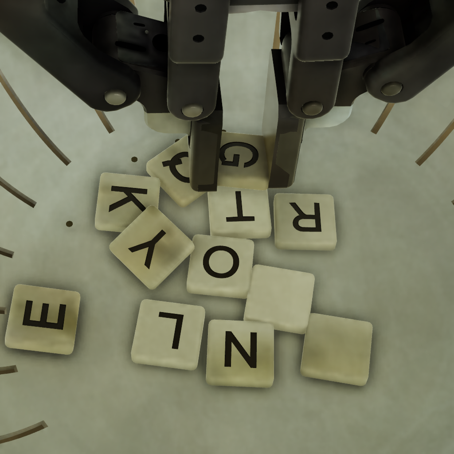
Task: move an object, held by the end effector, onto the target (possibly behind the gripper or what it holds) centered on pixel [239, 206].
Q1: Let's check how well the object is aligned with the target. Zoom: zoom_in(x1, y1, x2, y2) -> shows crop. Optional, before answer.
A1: zoom_in(160, 100, 310, 250)
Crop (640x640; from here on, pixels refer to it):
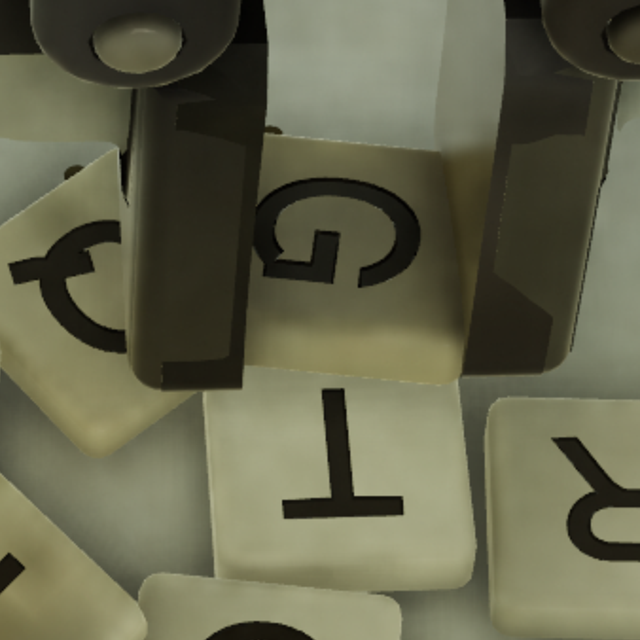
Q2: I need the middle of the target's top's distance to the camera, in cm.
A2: 27.7 cm
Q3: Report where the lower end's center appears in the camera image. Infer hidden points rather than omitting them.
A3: (334, 279)
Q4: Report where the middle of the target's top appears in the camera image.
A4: (339, 452)
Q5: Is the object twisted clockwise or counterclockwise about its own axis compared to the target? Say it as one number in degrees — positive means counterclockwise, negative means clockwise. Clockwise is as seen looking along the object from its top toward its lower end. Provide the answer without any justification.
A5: -10
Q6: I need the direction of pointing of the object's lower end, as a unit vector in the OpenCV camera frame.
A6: [-0.04, 0.66, 0.75]
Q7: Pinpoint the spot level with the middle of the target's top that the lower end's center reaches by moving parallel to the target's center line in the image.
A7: (319, 446)
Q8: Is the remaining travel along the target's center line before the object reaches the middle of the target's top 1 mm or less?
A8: no
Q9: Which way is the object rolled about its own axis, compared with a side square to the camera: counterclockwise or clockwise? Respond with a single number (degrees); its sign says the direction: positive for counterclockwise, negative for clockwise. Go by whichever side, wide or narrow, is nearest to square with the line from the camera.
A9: -3
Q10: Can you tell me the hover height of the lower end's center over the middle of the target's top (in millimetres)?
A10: 20.0 mm
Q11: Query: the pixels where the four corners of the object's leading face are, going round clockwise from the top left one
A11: (215, 172), (481, 199), (460, 392), (181, 363)
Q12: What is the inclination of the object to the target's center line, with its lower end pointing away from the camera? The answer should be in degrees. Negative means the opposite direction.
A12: -8
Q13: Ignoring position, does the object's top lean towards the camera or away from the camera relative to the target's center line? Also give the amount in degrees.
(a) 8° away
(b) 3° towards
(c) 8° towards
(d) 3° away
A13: a
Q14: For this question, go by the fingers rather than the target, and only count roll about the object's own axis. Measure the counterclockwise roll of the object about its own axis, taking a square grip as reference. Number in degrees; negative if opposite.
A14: -10
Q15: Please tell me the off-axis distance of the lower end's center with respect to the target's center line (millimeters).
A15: 1.5 mm
